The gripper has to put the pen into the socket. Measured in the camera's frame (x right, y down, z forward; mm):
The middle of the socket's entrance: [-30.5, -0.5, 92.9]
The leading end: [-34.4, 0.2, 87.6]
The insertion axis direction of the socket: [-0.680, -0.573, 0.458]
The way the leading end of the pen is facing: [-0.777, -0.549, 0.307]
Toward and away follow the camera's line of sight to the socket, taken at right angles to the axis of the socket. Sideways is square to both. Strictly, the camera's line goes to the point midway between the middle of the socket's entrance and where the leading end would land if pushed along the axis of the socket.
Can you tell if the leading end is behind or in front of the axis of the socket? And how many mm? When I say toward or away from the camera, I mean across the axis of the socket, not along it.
in front, 4.7 mm

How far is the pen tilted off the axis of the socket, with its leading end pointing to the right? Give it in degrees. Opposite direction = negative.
-7

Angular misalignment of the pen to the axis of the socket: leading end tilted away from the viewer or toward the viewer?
toward

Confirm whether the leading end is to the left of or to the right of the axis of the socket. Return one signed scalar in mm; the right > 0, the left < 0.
-4.6
